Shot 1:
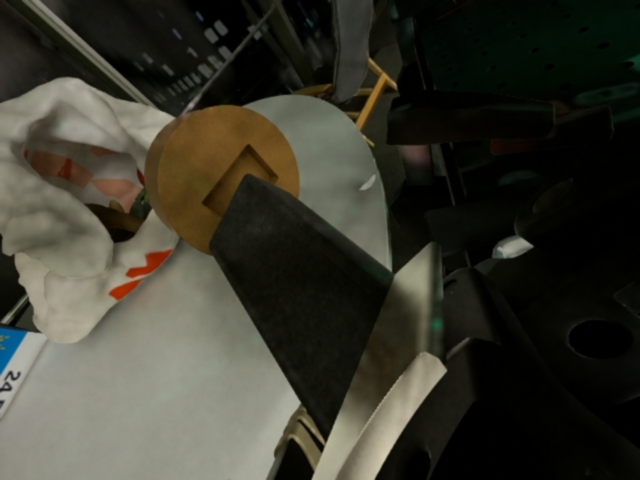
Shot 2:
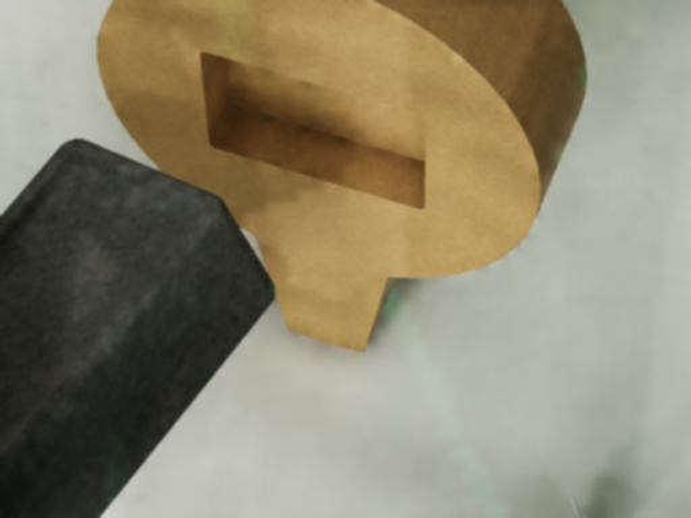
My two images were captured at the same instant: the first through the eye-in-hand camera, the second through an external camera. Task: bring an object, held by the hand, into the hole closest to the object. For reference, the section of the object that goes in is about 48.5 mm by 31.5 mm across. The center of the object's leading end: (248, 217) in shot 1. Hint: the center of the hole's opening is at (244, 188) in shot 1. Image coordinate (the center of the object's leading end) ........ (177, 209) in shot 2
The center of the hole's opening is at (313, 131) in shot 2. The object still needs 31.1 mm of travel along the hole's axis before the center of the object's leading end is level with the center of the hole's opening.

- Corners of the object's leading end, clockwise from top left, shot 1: (243, 172), (286, 192), (252, 251), (207, 243)
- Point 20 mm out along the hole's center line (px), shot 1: (259, 192)
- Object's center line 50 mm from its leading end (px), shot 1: (294, 267)
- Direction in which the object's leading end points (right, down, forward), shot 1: [-0.61, -0.53, 0.59]
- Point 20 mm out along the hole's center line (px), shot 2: (279, 202)
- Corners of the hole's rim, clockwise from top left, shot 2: (199, 50), (425, 116), (424, 210), (209, 146)
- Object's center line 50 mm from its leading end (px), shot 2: (30, 387)
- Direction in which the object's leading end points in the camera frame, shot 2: [0.59, -0.74, 0.33]
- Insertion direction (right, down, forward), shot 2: [0.36, -0.78, 0.52]
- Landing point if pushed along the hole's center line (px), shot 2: (232, 100)
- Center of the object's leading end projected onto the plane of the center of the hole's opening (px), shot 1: (225, 208)
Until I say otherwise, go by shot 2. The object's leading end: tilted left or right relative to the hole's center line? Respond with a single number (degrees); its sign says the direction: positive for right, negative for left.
12
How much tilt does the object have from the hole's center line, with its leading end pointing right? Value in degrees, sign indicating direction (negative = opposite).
12
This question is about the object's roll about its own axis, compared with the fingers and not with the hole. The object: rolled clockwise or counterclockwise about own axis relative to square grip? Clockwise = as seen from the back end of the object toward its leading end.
Counterclockwise
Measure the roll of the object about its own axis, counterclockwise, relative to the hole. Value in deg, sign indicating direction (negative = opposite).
19
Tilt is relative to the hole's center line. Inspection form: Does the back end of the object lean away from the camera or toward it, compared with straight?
The back end leans 12° away from the camera.
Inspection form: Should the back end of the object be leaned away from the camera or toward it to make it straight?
The back end should be leaned 12° toward the camera.
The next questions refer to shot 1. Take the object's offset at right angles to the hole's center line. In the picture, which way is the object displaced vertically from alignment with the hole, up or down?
Down
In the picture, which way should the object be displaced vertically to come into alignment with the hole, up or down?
Up
